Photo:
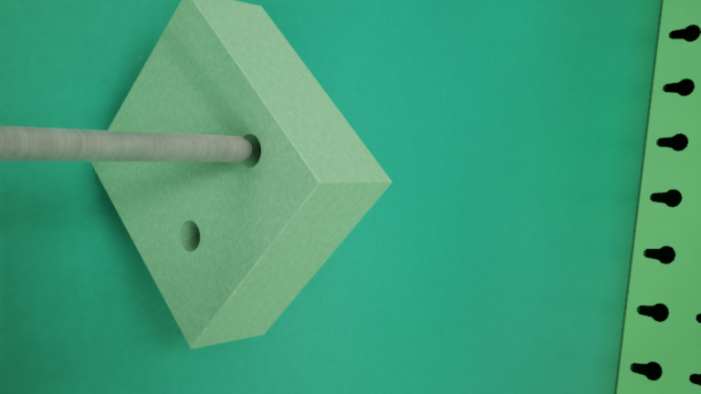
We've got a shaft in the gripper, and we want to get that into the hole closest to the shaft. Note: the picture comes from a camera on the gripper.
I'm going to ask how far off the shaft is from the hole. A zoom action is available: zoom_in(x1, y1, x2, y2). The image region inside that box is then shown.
zoom_in(160, 90, 290, 220)
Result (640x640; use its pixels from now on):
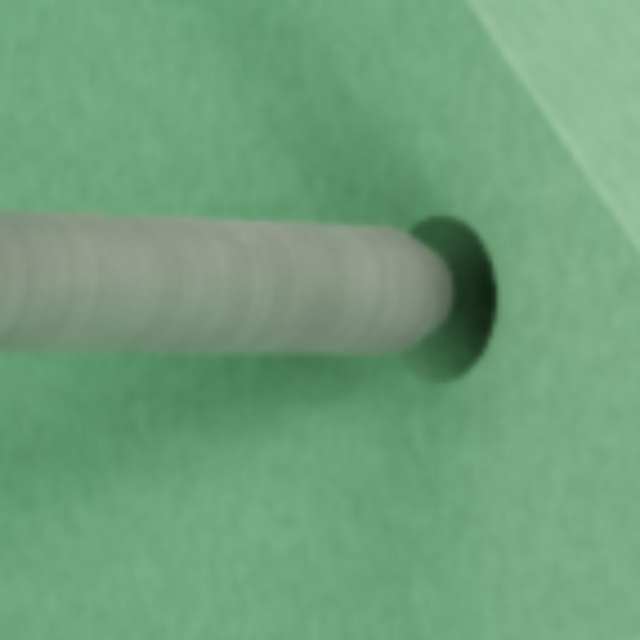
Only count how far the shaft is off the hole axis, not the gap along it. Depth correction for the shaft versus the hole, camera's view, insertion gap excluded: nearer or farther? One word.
farther
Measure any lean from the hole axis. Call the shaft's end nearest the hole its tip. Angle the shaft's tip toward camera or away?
toward
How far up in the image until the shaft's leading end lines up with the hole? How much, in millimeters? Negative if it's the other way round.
-0.5
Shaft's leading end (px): (420, 291)
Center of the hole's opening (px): (440, 299)
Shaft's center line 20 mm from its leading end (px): (209, 286)
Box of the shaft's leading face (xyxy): [380, 239, 460, 342]
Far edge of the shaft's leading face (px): (380, 290)
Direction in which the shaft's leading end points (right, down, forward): [0.52, -0.03, 0.85]
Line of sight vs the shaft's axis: 39 degrees
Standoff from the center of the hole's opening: 2.3 mm
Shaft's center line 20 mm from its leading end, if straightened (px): (172, 283)
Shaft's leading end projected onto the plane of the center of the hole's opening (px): (446, 291)
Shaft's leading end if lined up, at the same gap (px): (413, 298)
